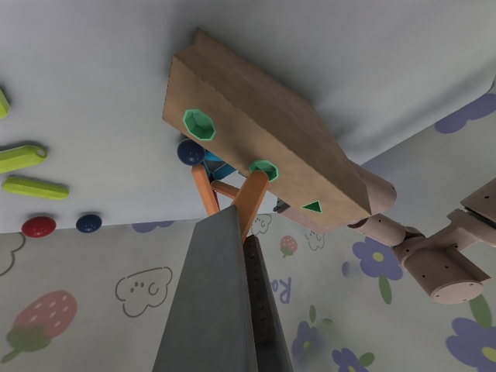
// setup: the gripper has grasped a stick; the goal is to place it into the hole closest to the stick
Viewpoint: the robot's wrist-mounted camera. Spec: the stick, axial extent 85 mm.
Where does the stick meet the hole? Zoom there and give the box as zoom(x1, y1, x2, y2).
zoom(190, 150, 290, 250)
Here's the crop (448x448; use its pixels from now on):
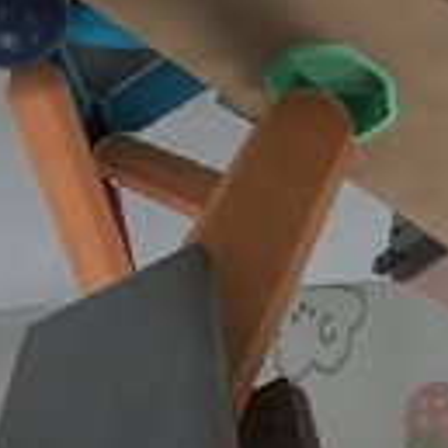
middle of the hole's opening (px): (329, 95)
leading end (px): (319, 112)
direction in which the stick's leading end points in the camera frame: [0.36, -0.64, 0.68]
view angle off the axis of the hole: 47°
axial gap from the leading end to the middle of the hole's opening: 0.3 cm
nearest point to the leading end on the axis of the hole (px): (326, 105)
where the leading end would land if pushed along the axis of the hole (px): (322, 101)
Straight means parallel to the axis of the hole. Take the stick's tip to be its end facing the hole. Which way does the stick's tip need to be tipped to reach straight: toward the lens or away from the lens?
Toward the lens, by 7°.
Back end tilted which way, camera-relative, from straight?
Toward the camera.
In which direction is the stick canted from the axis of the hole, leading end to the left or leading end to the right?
right
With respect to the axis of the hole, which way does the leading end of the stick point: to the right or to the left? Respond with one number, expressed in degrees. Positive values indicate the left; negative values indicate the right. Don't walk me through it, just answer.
-6
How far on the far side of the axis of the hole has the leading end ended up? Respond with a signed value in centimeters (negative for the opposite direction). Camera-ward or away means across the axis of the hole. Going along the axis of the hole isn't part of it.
0.2
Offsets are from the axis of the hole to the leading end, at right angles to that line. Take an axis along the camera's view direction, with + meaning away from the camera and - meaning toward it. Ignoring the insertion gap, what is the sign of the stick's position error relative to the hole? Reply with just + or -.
+
